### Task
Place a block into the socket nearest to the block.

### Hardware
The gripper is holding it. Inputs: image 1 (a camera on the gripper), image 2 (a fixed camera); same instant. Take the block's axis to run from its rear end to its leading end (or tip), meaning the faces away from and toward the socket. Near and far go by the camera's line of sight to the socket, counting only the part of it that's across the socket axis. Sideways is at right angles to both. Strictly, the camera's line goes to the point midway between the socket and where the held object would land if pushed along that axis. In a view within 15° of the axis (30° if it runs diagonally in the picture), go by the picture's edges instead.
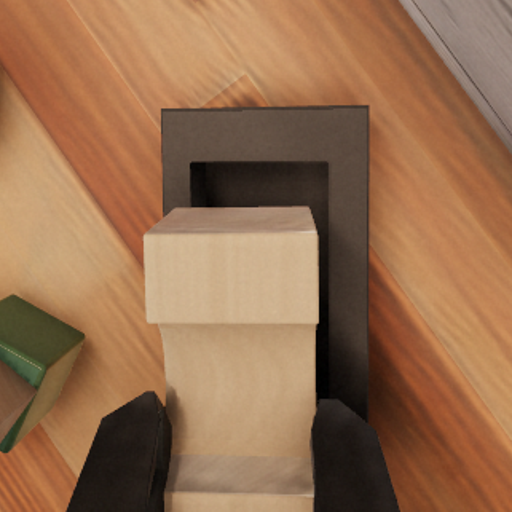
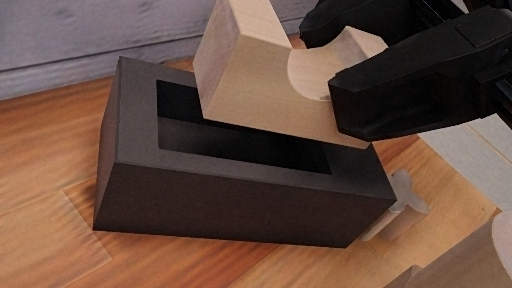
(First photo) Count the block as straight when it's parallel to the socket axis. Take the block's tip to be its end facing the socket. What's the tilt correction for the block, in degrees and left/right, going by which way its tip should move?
5° right
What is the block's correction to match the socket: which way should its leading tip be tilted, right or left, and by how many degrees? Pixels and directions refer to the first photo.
Right, 5 degrees
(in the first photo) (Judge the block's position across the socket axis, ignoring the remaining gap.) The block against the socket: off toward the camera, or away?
away
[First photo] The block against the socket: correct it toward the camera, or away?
toward the camera
